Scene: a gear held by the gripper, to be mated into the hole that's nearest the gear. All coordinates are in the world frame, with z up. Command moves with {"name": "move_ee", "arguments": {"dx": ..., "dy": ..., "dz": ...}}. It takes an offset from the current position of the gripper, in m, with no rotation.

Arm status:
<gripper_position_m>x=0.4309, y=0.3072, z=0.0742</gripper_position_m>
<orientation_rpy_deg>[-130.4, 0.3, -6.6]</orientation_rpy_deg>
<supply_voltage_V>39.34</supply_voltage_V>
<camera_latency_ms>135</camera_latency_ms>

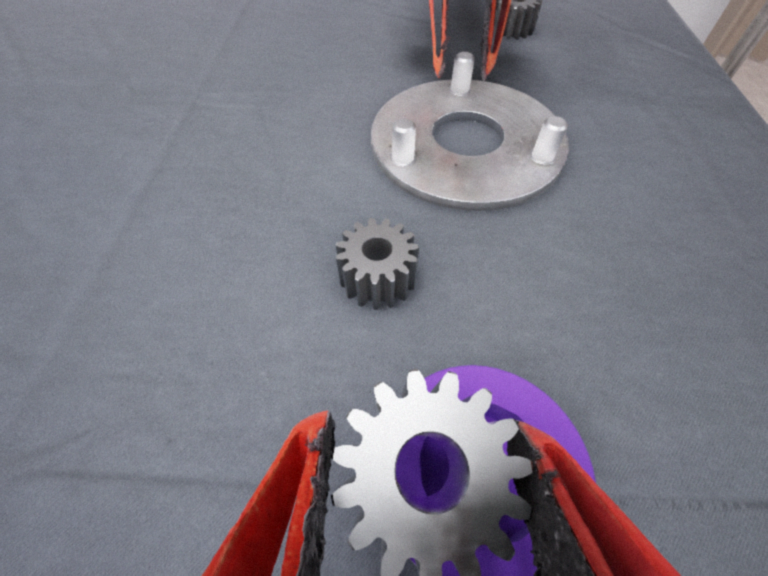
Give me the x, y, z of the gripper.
x=0.4309, y=0.3072, z=0.0742
